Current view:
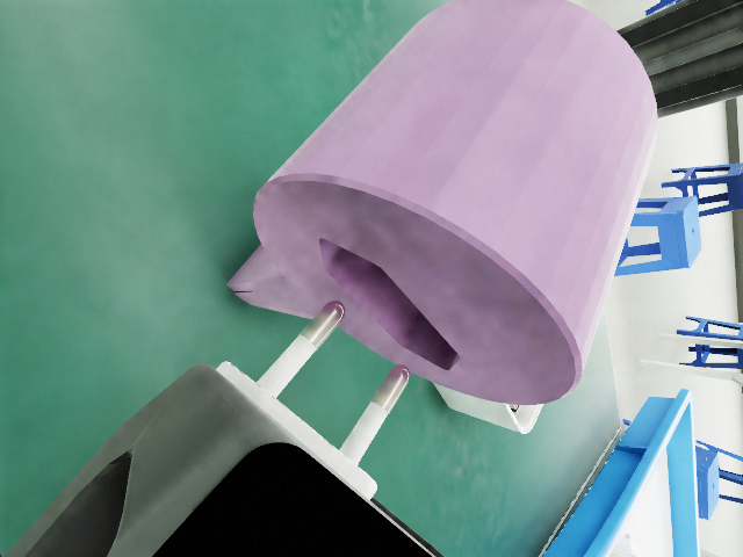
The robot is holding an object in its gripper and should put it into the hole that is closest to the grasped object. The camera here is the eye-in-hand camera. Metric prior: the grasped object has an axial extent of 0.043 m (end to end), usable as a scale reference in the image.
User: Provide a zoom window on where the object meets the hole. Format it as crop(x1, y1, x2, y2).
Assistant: crop(150, 110, 520, 480)
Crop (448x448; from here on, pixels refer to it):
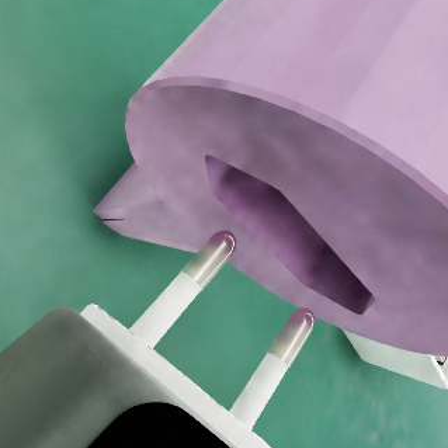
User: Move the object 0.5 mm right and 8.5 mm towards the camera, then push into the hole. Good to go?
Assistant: Not yet. Tilt the object's tail end 5° right, pivoting on its leading end. Then make that move, and push it straight in.
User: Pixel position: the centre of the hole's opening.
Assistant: [293, 245]
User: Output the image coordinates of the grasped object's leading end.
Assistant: [271, 273]
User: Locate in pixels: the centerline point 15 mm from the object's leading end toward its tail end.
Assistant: [209, 357]
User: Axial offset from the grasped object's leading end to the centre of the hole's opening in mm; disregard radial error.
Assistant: 2.4 mm
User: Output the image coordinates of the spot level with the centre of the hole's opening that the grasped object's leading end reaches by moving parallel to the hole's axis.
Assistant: [279, 260]
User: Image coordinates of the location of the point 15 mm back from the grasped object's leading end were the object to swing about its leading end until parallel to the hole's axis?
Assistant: [216, 363]
